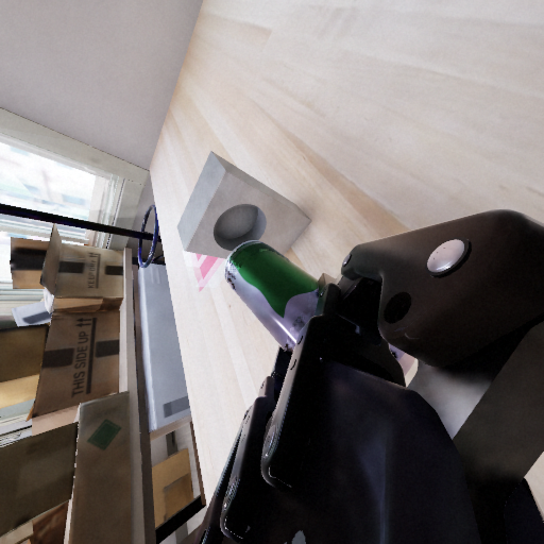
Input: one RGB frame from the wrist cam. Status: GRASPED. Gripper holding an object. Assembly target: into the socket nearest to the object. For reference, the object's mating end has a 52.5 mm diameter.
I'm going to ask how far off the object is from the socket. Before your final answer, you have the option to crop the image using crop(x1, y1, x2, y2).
crop(90, 140, 350, 400)
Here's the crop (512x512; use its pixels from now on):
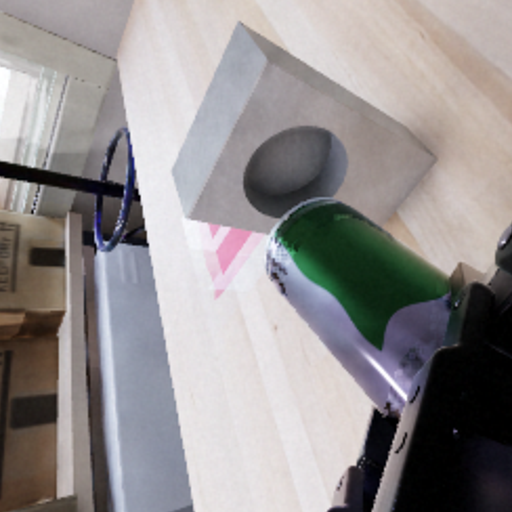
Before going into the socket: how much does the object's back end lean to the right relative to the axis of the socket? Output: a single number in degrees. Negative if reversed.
14
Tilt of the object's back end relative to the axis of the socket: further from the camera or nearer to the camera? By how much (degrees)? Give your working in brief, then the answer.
If it were straight, the object would be seen about 52° from end-on
It's seen about 45° from end-on
Its back end leans 52 - 45 = 7° nearer to the camera, so its leading end points further from the camera
Final answer: 7 degrees nearer
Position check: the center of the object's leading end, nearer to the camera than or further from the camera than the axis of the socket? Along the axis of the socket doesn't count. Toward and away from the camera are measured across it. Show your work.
Leading end at (312, 245), socket at (298, 176)
Gap along the axis ≈ 36.5 mm
Pushed straight in, it lands at (285, 198)
Its miss has a component of 12.9 px further from the camera
Scale that way ≈ 1.44 px/mm
Offset = 12.9 / 1.44 = 9.0 mm
Final answer: further
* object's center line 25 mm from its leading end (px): (342, 273)
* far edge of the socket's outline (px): (316, 209)
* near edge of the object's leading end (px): (288, 211)
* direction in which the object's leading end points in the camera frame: [-0.61, -0.50, 0.61]
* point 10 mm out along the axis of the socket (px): (305, 188)
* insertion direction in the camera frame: [-0.45, -0.71, 0.54]
